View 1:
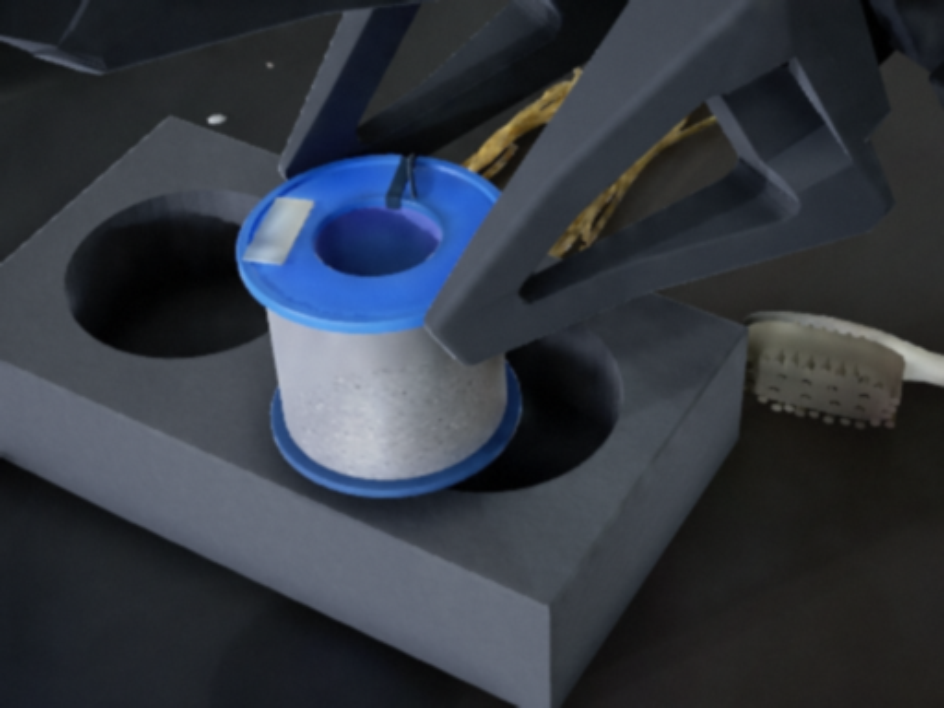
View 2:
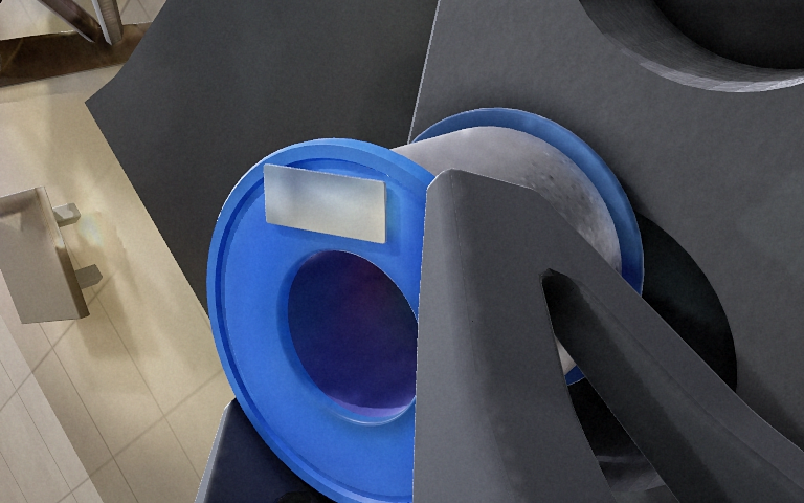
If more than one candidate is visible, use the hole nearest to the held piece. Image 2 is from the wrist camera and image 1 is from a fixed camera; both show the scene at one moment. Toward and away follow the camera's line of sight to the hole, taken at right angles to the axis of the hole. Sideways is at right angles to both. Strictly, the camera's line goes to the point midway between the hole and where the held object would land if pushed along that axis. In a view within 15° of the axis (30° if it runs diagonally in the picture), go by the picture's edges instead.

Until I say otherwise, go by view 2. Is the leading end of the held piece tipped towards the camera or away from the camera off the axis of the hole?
Away
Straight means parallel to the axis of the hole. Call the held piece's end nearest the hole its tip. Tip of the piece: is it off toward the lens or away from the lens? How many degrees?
Away from the lens, 4°
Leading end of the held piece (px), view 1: (396, 410)
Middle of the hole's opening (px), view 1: (487, 390)
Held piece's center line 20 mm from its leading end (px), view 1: (387, 329)
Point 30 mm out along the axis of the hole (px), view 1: (482, 274)
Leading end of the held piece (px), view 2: (502, 253)
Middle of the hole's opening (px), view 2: (572, 345)
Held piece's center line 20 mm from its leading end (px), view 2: (437, 288)
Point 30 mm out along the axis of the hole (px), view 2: (470, 426)
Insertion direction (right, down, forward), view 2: [0.61, -0.28, 0.74]
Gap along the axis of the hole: 3.0 mm
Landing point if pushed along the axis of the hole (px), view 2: (511, 248)
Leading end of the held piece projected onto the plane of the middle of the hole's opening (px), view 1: (397, 421)
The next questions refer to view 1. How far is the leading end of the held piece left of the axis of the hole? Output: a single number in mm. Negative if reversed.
17.5
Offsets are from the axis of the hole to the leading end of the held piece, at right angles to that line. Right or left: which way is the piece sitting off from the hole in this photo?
left
